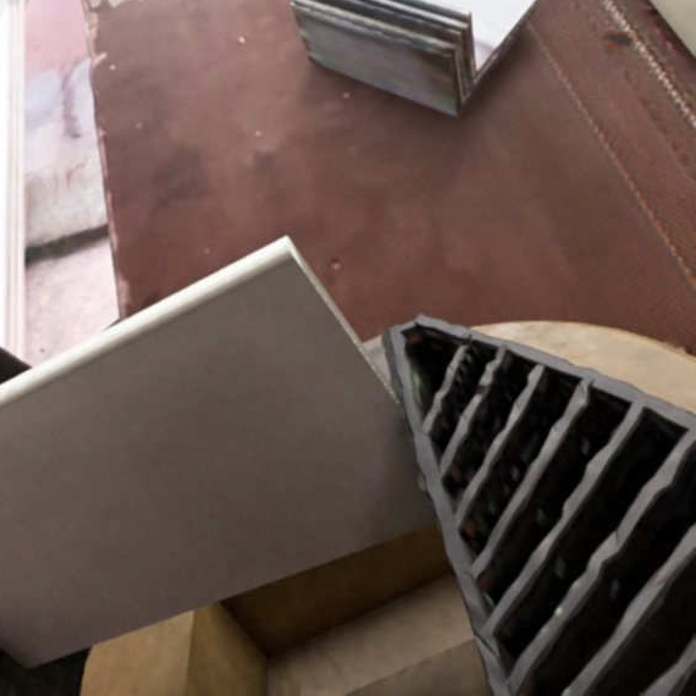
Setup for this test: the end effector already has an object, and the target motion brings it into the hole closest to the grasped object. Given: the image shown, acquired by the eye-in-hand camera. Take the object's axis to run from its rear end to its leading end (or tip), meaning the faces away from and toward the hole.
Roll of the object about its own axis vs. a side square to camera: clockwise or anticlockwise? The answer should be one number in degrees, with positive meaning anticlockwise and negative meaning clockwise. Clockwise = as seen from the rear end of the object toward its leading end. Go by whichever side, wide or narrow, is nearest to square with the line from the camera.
-34

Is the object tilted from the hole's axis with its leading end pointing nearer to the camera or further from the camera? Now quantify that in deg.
Further, 9°

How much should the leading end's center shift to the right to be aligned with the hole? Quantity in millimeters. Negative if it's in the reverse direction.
7.5

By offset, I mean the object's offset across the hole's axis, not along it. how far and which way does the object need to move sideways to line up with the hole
7.5 mm right

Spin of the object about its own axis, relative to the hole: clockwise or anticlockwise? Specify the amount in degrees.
Clockwise, 6°

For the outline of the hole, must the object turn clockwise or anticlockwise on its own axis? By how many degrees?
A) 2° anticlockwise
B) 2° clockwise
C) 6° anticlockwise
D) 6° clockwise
C

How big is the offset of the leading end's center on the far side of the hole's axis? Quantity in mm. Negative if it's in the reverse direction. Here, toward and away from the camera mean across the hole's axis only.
-0.3

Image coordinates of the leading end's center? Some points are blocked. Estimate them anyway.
[231, 492]

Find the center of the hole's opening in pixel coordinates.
[367, 573]

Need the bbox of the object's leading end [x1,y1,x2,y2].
[28, 329, 472, 670]

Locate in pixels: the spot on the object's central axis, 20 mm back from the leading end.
[138, 390]

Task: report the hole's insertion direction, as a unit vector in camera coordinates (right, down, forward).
[0.56, 0.79, 0.24]

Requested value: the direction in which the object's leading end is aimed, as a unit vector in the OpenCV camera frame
[0.54, 0.74, 0.40]

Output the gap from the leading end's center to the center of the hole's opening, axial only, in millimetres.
22.9 mm

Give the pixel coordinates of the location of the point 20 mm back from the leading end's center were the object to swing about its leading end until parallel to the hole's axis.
[139, 375]

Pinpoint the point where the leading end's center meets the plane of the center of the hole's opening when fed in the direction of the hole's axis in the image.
[326, 612]

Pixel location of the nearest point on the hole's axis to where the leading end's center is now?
[276, 452]
